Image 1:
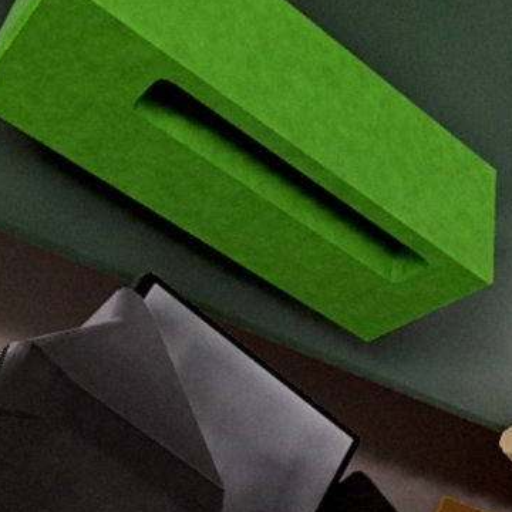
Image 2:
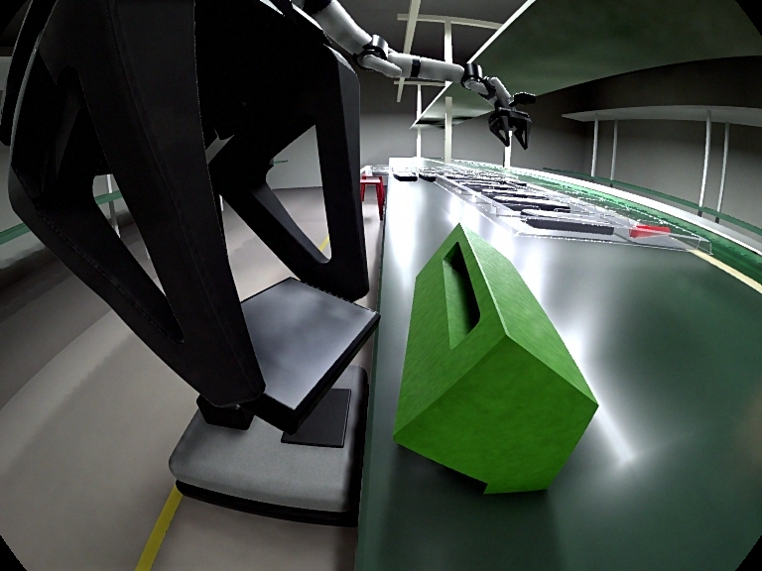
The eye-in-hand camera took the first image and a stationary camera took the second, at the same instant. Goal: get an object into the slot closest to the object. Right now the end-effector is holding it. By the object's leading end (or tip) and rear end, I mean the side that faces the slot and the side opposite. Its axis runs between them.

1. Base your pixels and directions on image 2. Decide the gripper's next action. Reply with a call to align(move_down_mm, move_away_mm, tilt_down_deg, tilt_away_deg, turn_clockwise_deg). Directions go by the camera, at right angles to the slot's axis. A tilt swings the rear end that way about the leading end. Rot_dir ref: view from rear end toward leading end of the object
align(-31.7, 2.7, -12, -18, 1)
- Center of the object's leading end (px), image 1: (256, 359)
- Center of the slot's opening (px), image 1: (291, 191)
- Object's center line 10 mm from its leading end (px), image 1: (227, 406)
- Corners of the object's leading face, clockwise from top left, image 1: (138, 273), (150, 268), (364, 438), (346, 437)
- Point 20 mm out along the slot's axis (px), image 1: (270, 296)
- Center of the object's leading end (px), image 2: (348, 361)
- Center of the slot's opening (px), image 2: (456, 279)
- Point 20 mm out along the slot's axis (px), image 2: (392, 234)
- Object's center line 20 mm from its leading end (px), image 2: (279, 329)
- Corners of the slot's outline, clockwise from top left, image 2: (458, 240), (481, 319), (450, 352), (442, 259)
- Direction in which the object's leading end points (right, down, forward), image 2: [0.92, 0.36, -0.19]
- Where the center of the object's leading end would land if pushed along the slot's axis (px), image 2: (388, 386)
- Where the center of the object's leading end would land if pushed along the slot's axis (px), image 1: (267, 304)
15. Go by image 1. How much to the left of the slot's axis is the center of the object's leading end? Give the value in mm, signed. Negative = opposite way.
+0.2
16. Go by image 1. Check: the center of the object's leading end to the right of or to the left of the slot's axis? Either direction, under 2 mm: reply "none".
none
